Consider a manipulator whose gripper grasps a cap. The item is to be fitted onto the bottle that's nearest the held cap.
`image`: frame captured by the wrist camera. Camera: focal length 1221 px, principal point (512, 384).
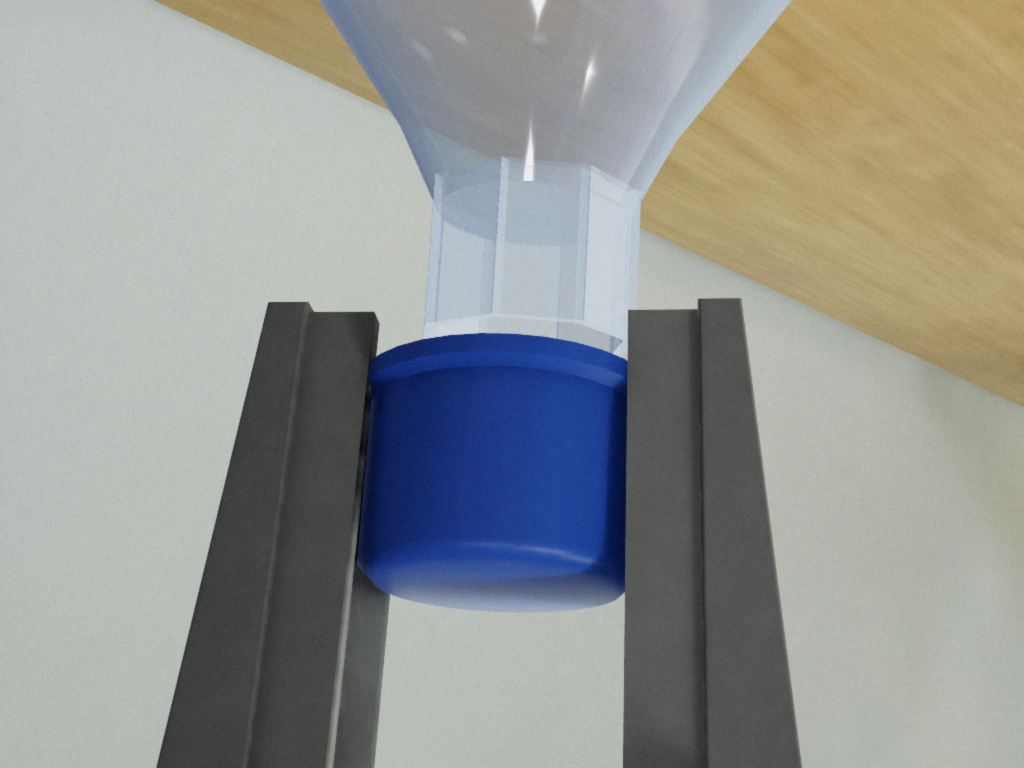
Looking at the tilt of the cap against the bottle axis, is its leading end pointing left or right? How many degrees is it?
0.7° left
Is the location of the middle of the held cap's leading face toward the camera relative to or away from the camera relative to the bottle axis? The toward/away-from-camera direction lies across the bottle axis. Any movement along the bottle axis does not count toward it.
Toward
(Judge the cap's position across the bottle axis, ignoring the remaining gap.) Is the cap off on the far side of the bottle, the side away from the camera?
No
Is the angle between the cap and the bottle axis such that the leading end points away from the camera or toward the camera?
Away
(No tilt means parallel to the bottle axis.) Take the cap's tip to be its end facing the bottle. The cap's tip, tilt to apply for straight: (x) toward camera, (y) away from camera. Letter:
x
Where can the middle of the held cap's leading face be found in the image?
(507, 391)
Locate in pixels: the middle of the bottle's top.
(525, 342)
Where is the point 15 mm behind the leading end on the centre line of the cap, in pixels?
(501, 517)
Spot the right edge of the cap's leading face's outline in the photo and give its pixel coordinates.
(653, 398)
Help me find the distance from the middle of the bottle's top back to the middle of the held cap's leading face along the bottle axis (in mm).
8.9
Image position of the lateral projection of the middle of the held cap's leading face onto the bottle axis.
(521, 411)
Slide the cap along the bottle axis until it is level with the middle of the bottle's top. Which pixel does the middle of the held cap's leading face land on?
(511, 317)
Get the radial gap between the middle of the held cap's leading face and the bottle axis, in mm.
12.1
